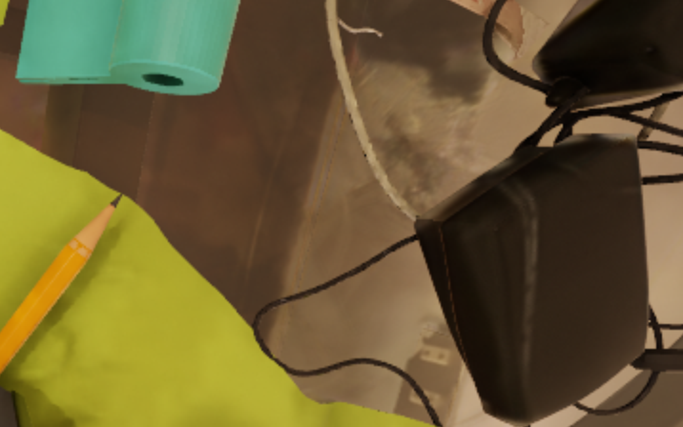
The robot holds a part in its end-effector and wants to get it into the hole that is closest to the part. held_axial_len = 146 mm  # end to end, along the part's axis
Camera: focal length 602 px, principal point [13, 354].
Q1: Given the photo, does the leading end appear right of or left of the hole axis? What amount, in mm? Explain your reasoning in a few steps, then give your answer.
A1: Leading end at [122, 193], hole at [162, 79]
Gap along the axis ≈ 27.1 mm
Pushed straight in, it lands at [146, 80]
Its miss has a component of 15.5 px left
Scale that way ≈ 4.2 px/mm
Offset = 15.5 / 4.2 = 3.7 mm
=> 3.7 mm left

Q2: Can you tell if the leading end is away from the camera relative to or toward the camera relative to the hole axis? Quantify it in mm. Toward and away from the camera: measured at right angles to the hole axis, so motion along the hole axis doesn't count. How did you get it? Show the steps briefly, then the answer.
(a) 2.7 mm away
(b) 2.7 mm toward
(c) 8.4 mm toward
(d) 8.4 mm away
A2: Leading end at [122, 193], hole at [162, 79]
Gap along the axis ≈ 27.1 mm
Pushed straight in, it lands at [146, 80]
Its miss has a component of 2.9 px away from the camera
Scale that way ≈ 1.06 px/mm
Offset = 2.9 / 1.06 = 2.7 mm
=> a

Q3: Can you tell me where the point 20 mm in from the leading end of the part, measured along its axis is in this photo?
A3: [73, 257]

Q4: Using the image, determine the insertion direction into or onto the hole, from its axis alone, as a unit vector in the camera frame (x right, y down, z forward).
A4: [0.18, -0.96, -0.22]

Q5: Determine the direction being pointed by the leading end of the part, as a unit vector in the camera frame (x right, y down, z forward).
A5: [0.59, -0.76, -0.28]

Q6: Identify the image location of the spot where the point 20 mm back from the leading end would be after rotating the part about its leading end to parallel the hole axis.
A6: [105, 271]

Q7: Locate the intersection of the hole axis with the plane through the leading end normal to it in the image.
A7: [136, 195]

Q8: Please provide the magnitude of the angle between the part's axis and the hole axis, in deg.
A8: 26
